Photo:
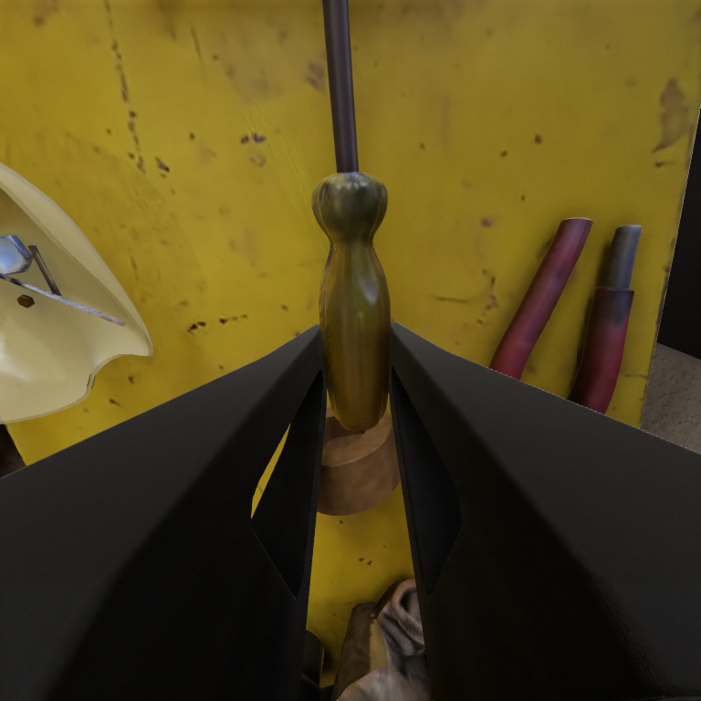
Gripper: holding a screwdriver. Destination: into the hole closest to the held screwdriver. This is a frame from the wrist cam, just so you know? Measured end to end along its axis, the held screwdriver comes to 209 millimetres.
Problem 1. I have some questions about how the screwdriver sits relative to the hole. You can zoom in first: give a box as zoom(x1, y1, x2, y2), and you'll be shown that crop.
zoom(210, 270, 520, 580)
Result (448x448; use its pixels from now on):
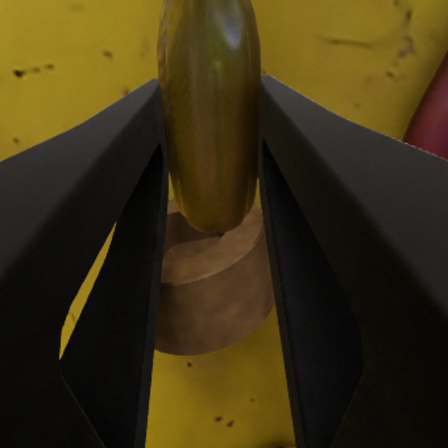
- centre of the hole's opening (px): [186, 229]
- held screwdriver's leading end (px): [216, 217]
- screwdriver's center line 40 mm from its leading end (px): [205, 54]
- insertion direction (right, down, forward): [0.23, 0.94, 0.27]
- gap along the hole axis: 6 mm
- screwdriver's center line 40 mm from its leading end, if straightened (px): [175, 51]
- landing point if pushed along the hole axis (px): [222, 238]
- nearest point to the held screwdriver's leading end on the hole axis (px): [181, 210]
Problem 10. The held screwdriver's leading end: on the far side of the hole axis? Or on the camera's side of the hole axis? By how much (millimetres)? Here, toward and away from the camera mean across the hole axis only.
camera's side, 8 mm
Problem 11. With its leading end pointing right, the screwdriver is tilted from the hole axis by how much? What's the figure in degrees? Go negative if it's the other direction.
-7.6
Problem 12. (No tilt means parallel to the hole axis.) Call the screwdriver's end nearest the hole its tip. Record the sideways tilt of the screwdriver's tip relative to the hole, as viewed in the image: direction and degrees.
Left, 7.6°
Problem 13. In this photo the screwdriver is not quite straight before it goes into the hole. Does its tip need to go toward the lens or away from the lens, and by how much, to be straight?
Toward the lens, 11.3°
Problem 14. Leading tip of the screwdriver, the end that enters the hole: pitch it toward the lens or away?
Toward the lens
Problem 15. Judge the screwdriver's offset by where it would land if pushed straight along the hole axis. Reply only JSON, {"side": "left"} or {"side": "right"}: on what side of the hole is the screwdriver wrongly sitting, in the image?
{"side": "right"}
